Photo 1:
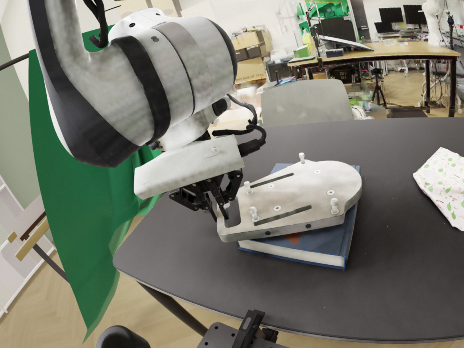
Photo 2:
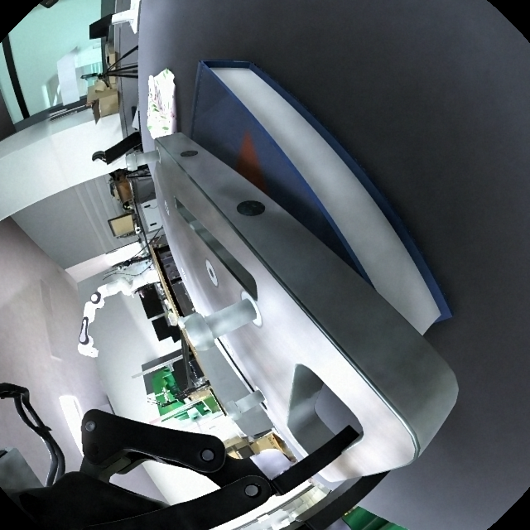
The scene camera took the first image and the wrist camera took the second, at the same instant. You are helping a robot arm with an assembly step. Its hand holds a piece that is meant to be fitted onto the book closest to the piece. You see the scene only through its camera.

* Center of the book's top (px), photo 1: (298, 197)
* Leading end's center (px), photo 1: (291, 201)
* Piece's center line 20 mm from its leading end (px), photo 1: (289, 192)
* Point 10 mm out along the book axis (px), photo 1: (297, 193)
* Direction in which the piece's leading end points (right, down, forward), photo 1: [0.31, 0.81, 0.49]
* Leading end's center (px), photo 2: (228, 274)
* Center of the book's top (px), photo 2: (232, 273)
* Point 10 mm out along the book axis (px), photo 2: (221, 278)
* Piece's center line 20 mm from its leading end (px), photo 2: (202, 285)
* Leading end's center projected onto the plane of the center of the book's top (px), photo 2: (240, 270)
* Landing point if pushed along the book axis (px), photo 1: (292, 204)
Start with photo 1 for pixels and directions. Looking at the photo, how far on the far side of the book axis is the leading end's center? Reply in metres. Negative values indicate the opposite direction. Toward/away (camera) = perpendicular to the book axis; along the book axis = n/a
-0.0167
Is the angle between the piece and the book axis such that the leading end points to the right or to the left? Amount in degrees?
0°
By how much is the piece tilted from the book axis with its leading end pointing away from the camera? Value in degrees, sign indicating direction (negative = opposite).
-1
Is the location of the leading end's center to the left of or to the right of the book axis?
Left
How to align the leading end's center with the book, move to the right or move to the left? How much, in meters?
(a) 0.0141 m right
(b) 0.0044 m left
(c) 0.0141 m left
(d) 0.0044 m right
a
